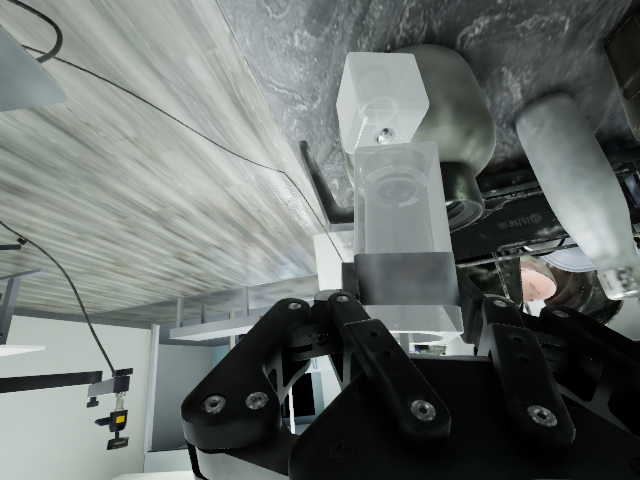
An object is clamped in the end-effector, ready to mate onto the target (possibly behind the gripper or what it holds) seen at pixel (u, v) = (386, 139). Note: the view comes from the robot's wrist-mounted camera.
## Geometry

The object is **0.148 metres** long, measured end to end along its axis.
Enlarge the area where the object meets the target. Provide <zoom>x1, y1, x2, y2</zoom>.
<zoom>340, 110, 480, 250</zoom>
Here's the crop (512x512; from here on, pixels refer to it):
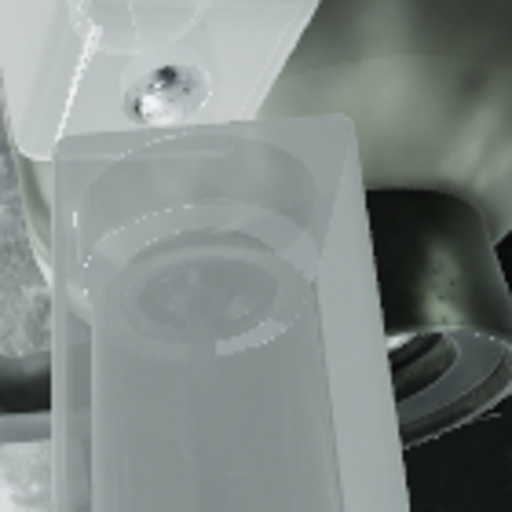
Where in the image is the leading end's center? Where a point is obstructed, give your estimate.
[193, 214]
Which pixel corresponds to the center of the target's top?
[169, 108]
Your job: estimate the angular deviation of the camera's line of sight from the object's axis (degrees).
53
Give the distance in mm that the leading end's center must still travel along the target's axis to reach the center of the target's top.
22 mm
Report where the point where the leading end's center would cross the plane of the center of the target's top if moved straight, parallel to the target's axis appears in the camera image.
[168, 111]
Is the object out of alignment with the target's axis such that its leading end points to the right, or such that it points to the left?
Right
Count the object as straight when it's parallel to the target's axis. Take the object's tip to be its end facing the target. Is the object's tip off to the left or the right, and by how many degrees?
The right, 8°
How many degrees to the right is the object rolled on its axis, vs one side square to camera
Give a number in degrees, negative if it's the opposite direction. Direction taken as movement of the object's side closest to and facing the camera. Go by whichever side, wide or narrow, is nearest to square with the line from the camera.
5
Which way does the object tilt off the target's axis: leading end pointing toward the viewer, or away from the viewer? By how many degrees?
6° away
